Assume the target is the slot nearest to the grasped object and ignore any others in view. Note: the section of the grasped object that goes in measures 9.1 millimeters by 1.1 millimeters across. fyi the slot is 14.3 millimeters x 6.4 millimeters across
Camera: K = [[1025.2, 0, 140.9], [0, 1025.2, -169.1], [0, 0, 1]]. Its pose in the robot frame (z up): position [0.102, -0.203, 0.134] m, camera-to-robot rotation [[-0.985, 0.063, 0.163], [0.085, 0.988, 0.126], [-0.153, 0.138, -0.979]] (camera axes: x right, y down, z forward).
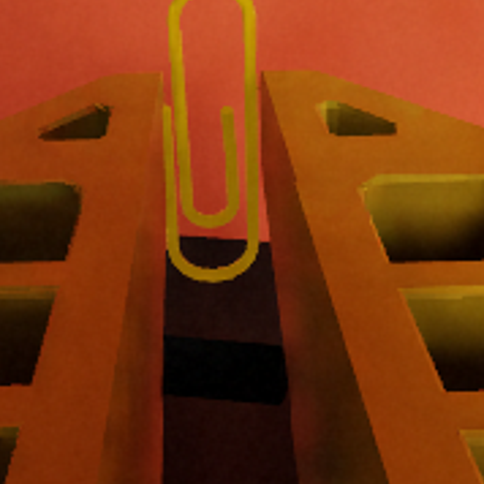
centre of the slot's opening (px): (219, 369)
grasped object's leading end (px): (214, 279)
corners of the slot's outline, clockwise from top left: (155, 334), (289, 345), (288, 406), (147, 393)
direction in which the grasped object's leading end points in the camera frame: [0.07, 0.91, 0.41]
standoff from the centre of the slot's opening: 12 mm
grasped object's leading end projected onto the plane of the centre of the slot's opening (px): (218, 351)

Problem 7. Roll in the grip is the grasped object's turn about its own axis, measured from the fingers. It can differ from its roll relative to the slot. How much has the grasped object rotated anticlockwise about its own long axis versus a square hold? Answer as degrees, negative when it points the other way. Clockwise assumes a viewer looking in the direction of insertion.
2

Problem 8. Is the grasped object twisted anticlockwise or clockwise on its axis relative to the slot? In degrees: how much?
anticlockwise, 9 degrees

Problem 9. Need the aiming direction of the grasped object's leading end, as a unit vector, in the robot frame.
[0.06, 0.96, -0.29]

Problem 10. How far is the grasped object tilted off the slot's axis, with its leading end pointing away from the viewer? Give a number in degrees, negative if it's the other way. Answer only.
-8

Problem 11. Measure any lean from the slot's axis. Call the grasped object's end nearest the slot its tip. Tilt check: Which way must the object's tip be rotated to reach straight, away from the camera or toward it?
The tip must be rotated 8° away from the camera.

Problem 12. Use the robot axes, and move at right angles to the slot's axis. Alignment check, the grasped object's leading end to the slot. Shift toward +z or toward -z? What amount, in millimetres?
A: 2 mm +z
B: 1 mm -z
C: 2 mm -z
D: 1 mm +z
A

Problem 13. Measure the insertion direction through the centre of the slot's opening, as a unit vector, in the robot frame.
[0.07, 0.91, -0.41]

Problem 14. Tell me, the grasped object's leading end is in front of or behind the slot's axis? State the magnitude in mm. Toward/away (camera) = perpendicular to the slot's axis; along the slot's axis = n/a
behind, 2 mm
